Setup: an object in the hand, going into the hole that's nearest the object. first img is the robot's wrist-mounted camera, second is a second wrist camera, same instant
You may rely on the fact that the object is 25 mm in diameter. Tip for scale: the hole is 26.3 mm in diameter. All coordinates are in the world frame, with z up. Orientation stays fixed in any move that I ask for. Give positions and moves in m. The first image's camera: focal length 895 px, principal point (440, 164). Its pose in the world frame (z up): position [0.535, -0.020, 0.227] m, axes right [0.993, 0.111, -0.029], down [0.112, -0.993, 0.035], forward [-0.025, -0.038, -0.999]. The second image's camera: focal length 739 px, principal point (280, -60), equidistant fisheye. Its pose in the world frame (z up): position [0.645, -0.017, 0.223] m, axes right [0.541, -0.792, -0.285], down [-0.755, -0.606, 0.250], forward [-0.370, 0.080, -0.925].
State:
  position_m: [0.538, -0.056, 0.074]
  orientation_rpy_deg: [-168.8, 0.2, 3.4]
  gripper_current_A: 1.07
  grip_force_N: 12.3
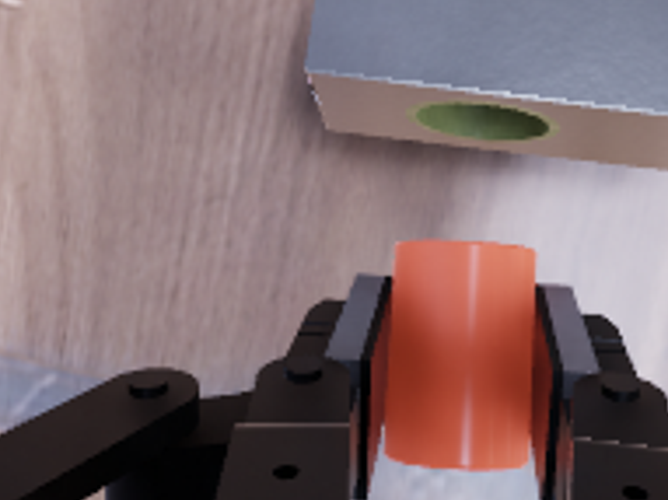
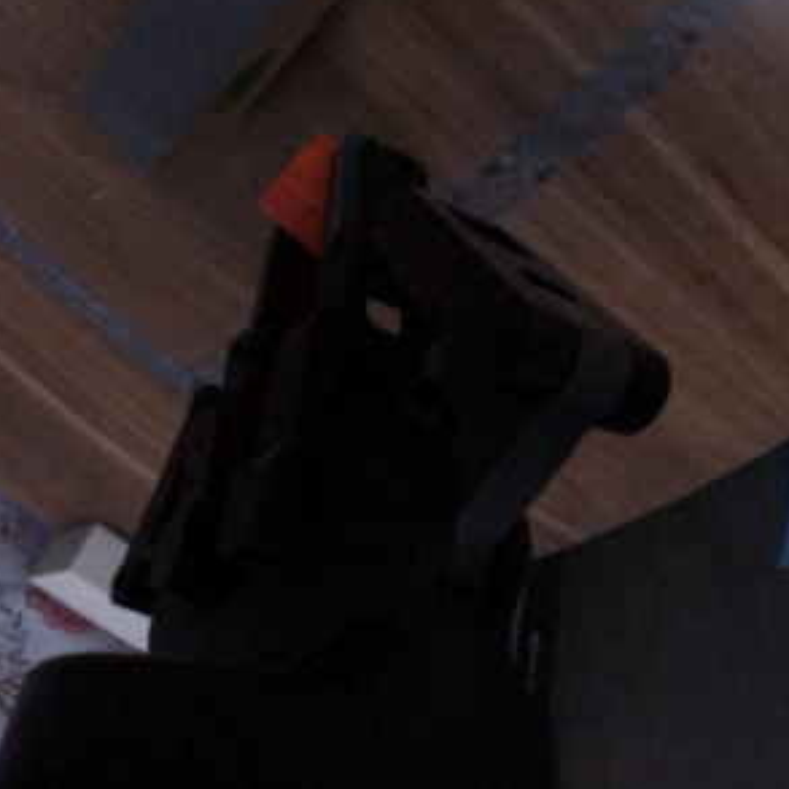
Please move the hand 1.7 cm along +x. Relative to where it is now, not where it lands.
[0.017, 0.000, 0.000]

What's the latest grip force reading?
12.3 N
